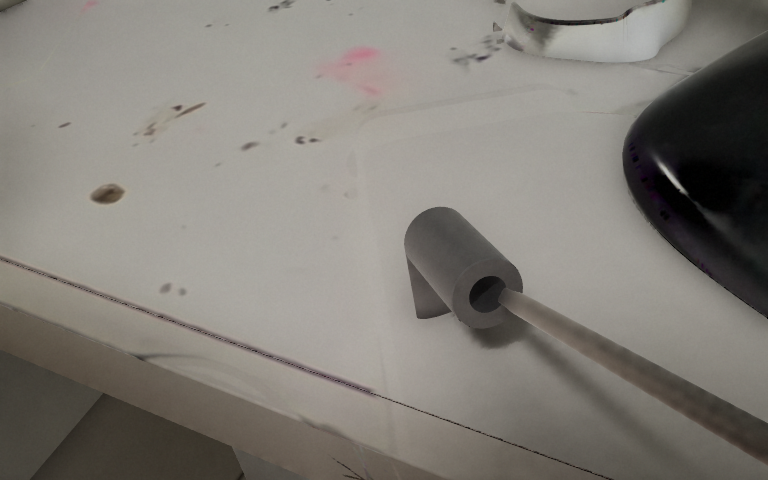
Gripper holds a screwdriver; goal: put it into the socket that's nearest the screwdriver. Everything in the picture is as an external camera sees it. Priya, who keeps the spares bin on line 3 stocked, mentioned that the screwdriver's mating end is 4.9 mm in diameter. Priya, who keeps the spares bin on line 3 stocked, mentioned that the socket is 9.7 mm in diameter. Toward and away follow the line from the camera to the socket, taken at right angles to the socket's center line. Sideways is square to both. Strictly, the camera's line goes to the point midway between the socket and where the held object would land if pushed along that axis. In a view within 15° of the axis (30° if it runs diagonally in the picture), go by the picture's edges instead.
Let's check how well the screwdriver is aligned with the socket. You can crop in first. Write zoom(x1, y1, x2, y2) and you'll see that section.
zoom(410, 200, 590, 380)
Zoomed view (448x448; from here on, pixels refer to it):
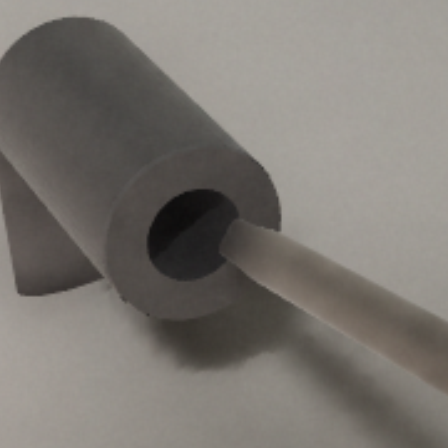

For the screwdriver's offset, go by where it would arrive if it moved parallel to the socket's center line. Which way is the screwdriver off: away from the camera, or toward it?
toward

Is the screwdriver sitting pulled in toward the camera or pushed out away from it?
Pulled in toward the camera, 1.5 mm.

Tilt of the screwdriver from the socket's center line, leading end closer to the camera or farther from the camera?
farther

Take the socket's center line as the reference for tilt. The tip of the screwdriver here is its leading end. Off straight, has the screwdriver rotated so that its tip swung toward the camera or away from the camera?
Away from the camera
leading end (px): (227,234)
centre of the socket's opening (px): (194,235)
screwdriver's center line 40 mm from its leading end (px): (406,334)
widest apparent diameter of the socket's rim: 101 px
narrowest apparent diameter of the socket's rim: 83 px
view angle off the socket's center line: 35°
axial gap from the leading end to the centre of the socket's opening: 5.7 mm
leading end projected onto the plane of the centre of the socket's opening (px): (203,208)
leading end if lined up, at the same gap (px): (218,260)
